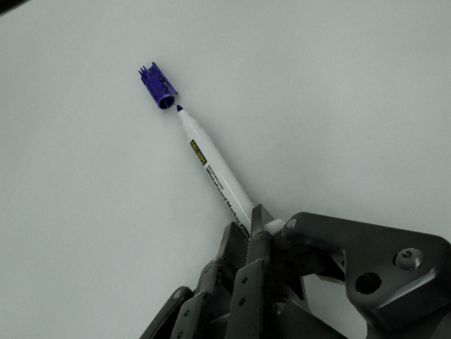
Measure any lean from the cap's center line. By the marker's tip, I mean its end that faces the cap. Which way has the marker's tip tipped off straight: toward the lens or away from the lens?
Toward the lens, by 3.5°.
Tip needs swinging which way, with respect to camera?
Away from the camera.
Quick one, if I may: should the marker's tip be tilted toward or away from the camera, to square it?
Away
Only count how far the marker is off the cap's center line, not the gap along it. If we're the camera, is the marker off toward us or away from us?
toward us
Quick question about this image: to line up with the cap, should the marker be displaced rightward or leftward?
It should be displaced leftward.
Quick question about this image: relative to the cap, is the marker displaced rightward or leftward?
It's displaced rightward.
